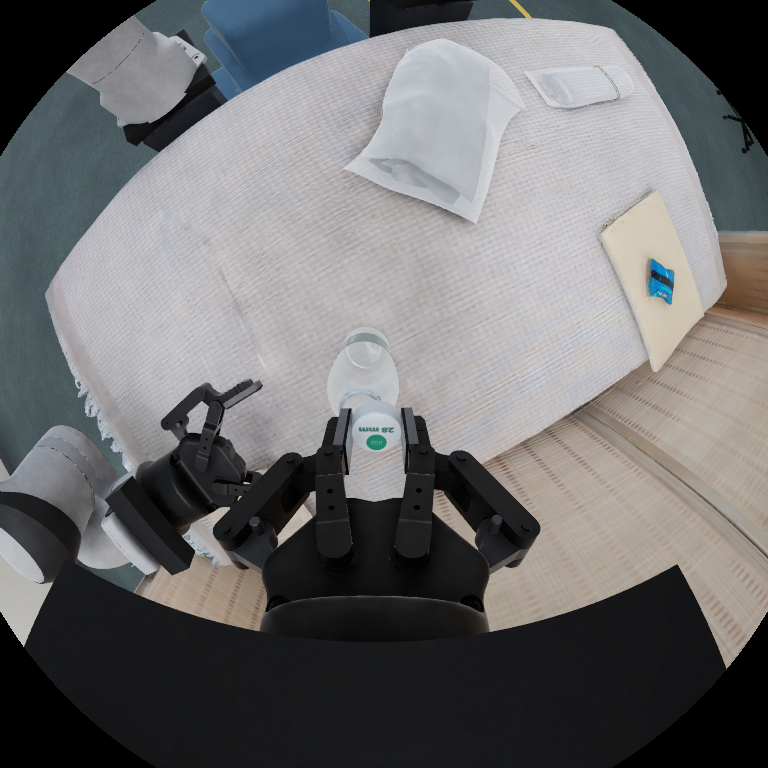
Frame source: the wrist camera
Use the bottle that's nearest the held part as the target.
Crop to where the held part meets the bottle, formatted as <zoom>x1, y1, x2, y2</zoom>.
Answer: <zoom>310, 350, 450, 490</zoom>
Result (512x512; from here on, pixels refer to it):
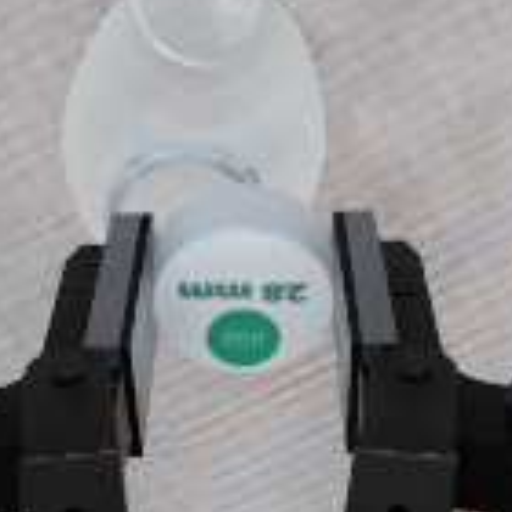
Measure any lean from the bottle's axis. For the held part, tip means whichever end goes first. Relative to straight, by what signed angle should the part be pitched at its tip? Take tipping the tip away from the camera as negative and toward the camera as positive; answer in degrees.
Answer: -12°
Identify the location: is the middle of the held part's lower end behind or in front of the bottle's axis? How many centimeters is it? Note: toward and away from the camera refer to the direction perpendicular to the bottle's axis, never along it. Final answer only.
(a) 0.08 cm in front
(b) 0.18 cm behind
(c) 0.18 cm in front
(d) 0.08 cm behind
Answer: c
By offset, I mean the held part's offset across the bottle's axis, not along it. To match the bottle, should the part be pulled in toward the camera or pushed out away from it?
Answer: Pushed out
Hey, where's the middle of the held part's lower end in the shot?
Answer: [243, 258]
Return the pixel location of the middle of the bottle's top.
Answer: [184, 256]
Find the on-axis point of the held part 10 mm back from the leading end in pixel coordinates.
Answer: [243, 293]
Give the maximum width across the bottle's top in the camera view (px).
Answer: 147
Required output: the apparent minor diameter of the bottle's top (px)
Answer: 134
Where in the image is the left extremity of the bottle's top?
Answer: [110, 255]
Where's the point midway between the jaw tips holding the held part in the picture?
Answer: [243, 279]
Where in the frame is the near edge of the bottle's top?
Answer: [184, 186]
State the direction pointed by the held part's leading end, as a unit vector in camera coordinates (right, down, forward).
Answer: [-0.02, -0.48, 0.88]
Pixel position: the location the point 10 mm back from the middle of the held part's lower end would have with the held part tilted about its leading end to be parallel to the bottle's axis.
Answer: [245, 283]
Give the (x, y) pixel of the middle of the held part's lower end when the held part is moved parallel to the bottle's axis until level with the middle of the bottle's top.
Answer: [243, 247]
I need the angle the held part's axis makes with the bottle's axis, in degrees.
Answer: 12
